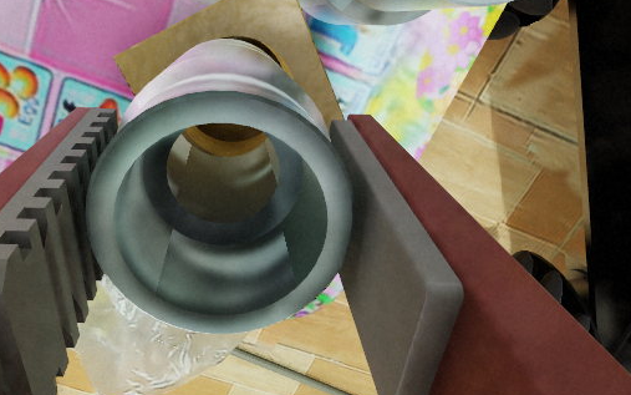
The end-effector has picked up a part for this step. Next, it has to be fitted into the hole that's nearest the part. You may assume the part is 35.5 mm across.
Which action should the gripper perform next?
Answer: Move the part 3.4 mm to the right. Then push it straight in.
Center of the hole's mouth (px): (235, 99)
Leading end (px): (225, 106)
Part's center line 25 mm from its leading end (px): (224, 128)
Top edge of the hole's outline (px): (236, 36)
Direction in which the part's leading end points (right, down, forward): [-0.01, -0.36, 0.93]
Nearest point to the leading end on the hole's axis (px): (238, 107)
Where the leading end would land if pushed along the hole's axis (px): (224, 99)
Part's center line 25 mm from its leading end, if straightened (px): (228, 126)
